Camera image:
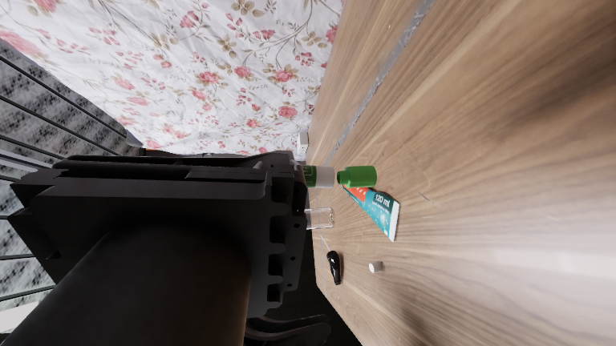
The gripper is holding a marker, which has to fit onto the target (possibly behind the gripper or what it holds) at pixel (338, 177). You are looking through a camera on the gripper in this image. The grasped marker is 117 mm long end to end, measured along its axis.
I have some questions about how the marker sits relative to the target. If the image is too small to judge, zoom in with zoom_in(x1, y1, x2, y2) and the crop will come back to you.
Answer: zoom_in(280, 140, 380, 240)
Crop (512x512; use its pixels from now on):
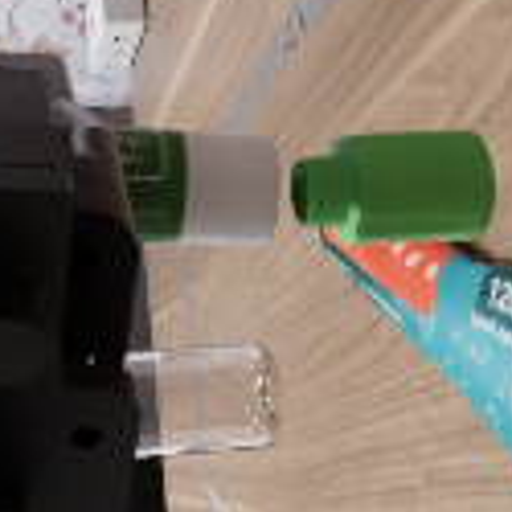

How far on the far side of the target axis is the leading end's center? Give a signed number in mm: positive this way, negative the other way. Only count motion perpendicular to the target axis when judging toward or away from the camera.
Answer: 3

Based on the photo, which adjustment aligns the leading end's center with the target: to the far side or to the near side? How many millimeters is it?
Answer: 3 mm to the near side

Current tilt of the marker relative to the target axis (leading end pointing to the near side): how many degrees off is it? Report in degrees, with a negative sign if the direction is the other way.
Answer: 0.8

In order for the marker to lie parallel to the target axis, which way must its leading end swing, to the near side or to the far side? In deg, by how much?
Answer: 0.8° to the far side

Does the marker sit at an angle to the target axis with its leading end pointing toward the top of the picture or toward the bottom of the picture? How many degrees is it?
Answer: 5.3° down

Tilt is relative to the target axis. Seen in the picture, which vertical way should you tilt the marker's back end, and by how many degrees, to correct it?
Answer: Down, 5.3°
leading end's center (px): x=266, y=191

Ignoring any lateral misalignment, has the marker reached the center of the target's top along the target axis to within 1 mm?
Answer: no
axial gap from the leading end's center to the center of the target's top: 4 mm
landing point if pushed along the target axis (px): x=294, y=189
